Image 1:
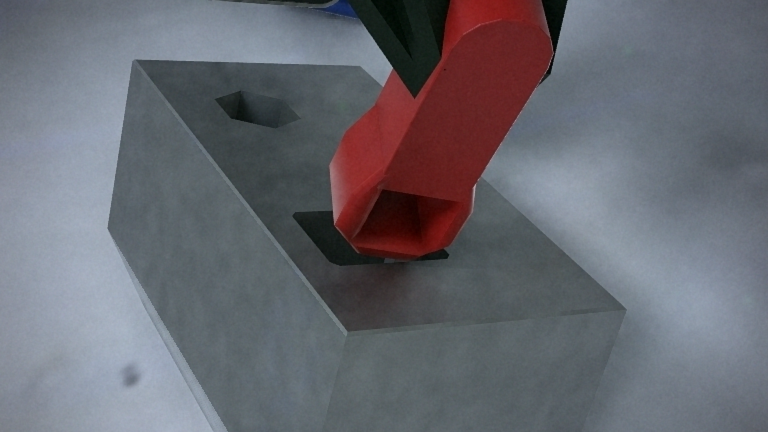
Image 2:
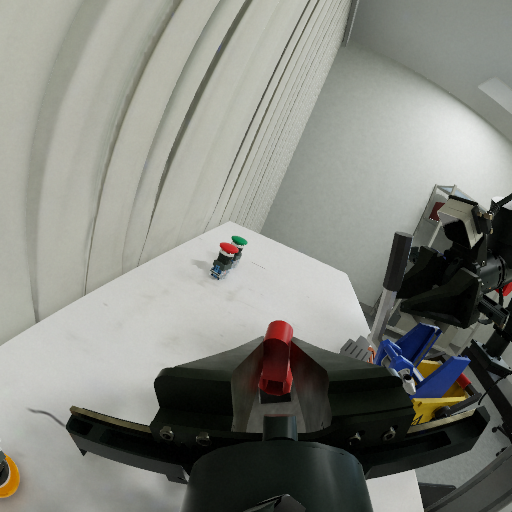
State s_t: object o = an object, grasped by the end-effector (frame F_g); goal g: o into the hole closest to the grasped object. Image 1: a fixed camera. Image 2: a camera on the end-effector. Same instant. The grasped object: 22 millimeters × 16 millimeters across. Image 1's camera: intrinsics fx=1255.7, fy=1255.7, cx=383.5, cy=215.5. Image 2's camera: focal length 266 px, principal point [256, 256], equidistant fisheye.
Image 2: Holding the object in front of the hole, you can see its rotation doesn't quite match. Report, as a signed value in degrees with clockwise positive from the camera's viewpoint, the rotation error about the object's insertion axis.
+16.3 degrees

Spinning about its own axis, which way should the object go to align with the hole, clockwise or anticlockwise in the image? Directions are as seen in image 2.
It should go anticlockwise.

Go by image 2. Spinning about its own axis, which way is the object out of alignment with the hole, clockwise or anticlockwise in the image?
It's out clockwise.

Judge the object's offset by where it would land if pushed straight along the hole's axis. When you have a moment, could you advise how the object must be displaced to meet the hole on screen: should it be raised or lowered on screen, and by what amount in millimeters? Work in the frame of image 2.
Lowered, 2.0 mm

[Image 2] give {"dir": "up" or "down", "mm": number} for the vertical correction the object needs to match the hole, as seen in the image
{"dir": "down", "mm": 2.0}

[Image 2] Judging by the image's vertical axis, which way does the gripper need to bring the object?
Down

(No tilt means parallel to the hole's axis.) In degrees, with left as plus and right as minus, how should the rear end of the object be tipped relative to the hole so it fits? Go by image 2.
+1.8°

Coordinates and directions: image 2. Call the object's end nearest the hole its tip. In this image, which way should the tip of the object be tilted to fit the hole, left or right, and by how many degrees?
Right, 1.8 degrees

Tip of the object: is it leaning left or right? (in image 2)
Left.

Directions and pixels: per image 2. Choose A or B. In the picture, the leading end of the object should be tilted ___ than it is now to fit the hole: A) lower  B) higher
B

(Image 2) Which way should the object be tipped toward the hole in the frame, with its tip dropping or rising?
rising

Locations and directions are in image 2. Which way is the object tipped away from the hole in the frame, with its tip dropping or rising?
dropping

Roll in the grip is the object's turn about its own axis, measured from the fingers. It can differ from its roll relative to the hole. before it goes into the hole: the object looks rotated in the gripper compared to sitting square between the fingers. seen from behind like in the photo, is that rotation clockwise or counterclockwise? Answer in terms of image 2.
clockwise
